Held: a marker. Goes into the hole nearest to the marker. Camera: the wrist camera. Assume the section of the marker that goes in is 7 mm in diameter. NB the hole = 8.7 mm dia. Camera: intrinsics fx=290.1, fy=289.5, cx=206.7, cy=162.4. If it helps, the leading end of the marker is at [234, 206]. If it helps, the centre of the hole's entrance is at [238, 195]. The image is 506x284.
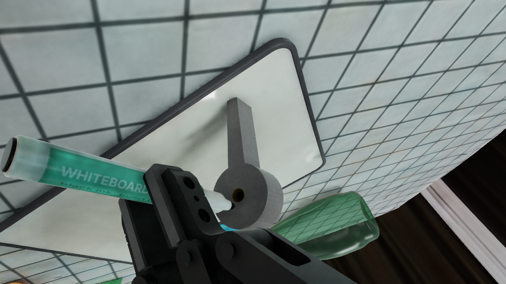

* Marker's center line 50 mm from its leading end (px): [173, 192]
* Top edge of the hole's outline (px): [239, 188]
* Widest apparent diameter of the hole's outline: 13 px
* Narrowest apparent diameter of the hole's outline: 11 px
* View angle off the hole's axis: 35 degrees
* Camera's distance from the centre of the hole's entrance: 18.9 cm
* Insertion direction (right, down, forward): [0.64, 0.24, 0.73]
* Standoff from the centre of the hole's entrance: 3.4 mm
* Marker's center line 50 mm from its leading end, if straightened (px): [178, 194]
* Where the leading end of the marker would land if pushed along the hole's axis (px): [237, 207]
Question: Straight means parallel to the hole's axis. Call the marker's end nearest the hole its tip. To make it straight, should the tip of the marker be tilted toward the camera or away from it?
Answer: The tip should be tilted 4° away from the camera.
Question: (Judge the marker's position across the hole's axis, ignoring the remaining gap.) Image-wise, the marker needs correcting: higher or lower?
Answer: Higher
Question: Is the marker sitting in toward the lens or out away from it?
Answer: in
